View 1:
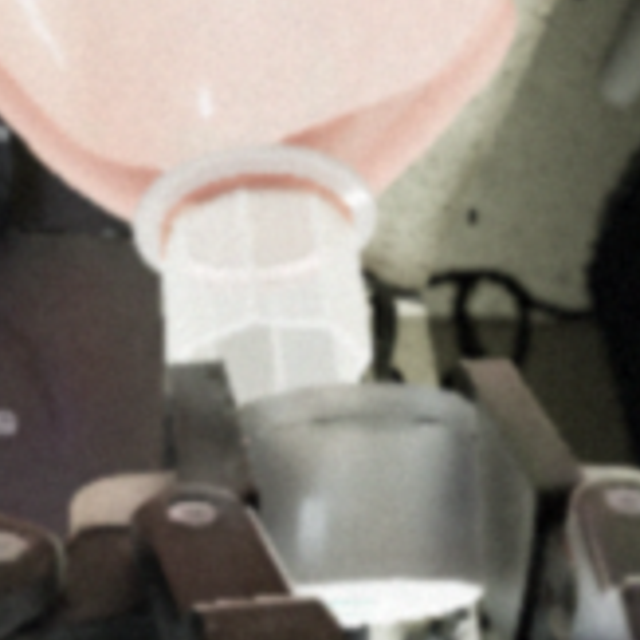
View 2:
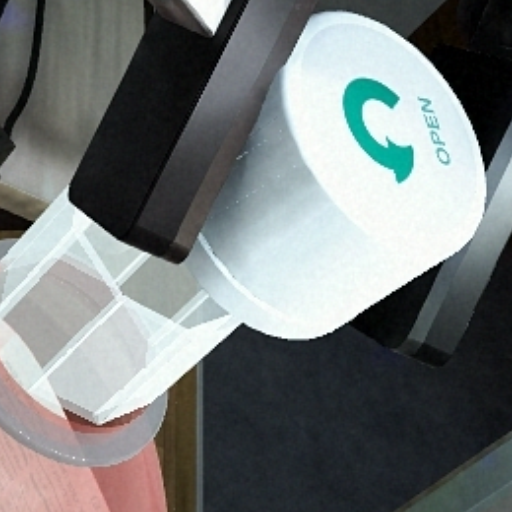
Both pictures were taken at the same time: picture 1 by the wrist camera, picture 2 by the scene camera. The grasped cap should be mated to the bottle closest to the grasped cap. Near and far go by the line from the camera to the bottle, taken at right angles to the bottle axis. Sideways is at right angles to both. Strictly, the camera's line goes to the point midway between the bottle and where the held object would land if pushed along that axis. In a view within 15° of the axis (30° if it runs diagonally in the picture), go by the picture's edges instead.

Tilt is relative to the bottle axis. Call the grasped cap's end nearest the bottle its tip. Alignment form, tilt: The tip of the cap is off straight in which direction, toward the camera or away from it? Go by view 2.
The tip is off straight by 9° away from the camera.
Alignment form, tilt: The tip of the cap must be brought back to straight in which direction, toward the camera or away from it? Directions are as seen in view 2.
The tip must be brought back 9° toward the camera.
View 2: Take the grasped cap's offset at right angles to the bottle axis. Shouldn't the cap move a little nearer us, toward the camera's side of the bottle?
Yes
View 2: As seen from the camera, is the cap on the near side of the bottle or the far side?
far
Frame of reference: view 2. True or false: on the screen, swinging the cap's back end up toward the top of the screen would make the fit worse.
False
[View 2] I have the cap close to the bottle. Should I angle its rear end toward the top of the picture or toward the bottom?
Top
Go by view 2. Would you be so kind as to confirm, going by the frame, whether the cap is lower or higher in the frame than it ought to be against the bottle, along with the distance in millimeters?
Lower, 5.8 mm
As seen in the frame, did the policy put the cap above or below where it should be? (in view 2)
Below
